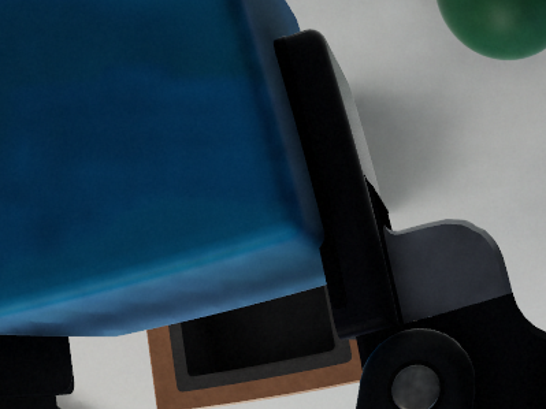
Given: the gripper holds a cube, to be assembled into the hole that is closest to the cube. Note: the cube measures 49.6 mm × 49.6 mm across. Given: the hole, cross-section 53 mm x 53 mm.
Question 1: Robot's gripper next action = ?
Move the cube 21.0 mm down in the image and 21.7 mm away from the camera. Then slide it straight in.
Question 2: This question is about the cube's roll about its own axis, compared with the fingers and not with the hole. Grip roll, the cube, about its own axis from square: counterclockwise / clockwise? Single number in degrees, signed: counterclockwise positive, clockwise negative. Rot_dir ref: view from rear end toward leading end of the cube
1.2
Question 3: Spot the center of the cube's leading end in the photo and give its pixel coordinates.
[206, 177]
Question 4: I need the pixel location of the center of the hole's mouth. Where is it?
[247, 289]
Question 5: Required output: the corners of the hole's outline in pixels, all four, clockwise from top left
[167, 234], [305, 196], [335, 349], [188, 377]
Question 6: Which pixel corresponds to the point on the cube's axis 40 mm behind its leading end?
[89, 112]
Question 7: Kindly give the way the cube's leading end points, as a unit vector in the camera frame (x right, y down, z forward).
[0.47, 0.25, 0.84]
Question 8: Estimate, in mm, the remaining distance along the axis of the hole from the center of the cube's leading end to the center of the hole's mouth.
105.4 mm
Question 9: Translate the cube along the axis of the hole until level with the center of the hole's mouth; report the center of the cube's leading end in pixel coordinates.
[327, 254]
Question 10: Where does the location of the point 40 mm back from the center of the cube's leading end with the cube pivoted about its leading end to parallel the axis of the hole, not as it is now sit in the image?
[87, 102]
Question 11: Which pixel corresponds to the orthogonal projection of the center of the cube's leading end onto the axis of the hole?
[74, 241]
